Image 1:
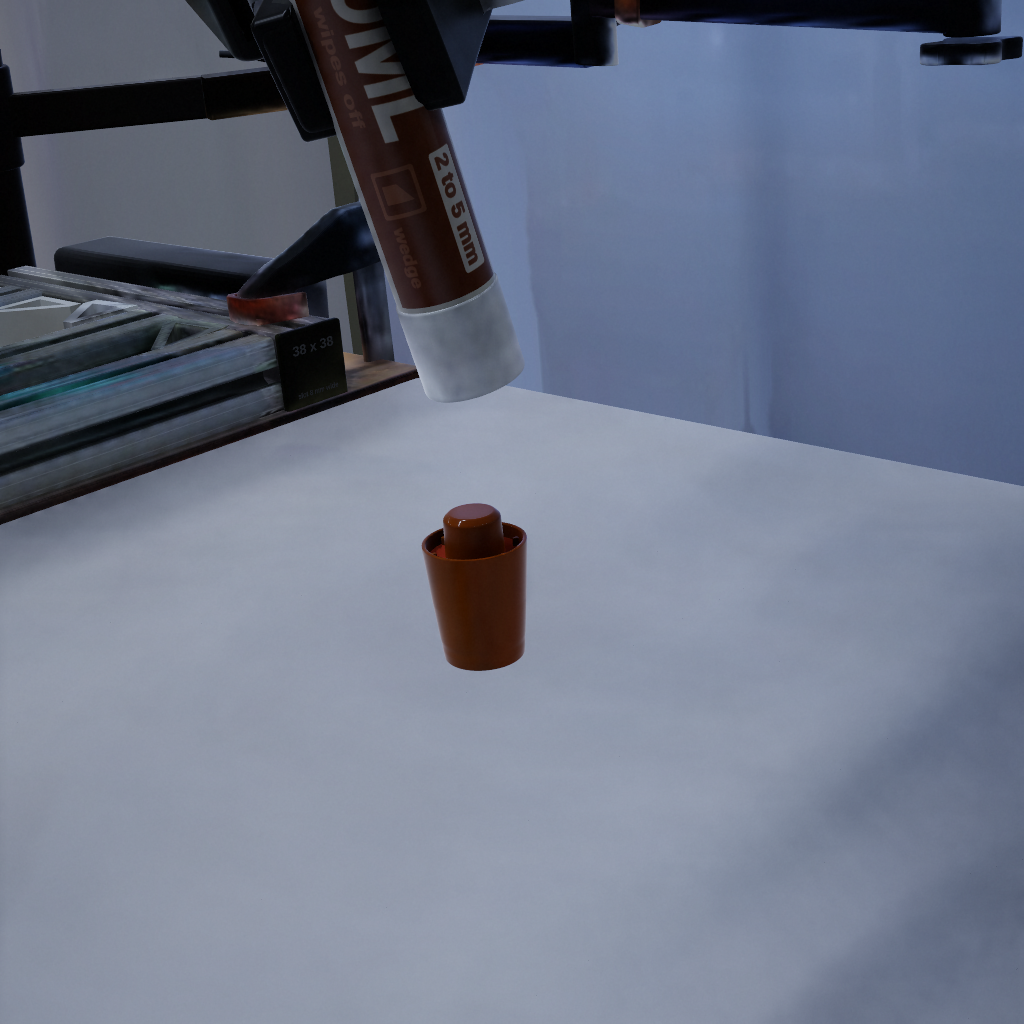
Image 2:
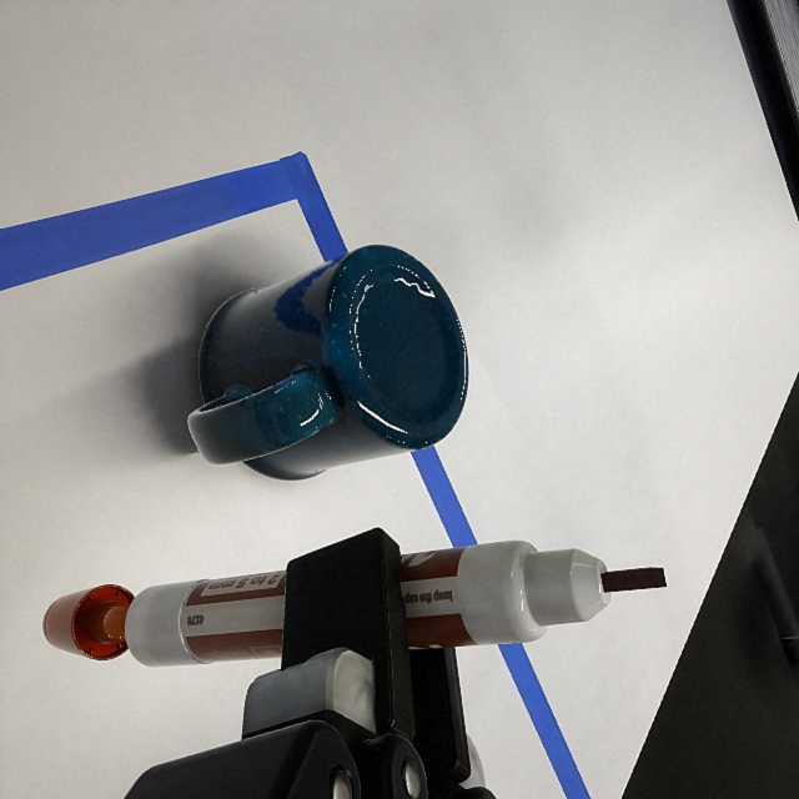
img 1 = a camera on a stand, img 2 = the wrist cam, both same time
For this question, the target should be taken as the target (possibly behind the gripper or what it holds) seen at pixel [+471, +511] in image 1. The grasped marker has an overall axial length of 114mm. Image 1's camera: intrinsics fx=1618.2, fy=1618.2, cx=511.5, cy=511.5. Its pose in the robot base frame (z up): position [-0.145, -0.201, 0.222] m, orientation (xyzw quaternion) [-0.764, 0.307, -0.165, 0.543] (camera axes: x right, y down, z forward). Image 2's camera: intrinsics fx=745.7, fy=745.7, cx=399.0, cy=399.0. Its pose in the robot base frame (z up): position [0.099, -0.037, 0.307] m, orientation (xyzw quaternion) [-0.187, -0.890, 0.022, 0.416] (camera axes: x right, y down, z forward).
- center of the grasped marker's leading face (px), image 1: (475, 378)
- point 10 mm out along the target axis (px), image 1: (466, 457)
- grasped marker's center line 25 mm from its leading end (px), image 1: (430, 244)
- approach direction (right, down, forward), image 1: [0.08, 0.93, 0.36]
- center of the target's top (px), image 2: (118, 621)
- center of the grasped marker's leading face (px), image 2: (155, 625)
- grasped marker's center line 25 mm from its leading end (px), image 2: (239, 617)
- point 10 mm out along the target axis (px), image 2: (138, 621)
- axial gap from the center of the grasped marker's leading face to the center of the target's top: 23.7 mm
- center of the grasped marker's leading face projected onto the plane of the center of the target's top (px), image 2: (106, 625)
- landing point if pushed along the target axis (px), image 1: (487, 507)
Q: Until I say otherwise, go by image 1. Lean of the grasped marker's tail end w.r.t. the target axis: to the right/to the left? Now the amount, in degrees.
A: left, 12°
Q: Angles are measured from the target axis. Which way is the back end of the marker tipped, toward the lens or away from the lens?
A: Toward the lens
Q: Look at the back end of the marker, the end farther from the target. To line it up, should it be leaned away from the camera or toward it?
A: Away
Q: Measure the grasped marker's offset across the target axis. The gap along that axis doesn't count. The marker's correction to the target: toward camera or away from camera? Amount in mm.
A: Toward camera, 1.2 mm.
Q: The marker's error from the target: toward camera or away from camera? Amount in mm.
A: Away from camera, 1.2 mm.
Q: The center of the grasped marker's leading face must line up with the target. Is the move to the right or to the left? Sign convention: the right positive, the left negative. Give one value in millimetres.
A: -2.9
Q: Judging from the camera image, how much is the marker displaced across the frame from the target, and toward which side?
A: 2.9 mm toward the right
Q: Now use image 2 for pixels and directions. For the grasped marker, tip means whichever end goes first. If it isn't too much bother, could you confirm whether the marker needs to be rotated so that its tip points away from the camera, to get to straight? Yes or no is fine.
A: Yes
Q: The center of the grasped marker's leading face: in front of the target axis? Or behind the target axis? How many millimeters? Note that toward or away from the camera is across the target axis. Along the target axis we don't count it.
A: in front, 3.0 mm
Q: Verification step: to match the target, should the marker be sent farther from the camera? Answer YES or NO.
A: YES
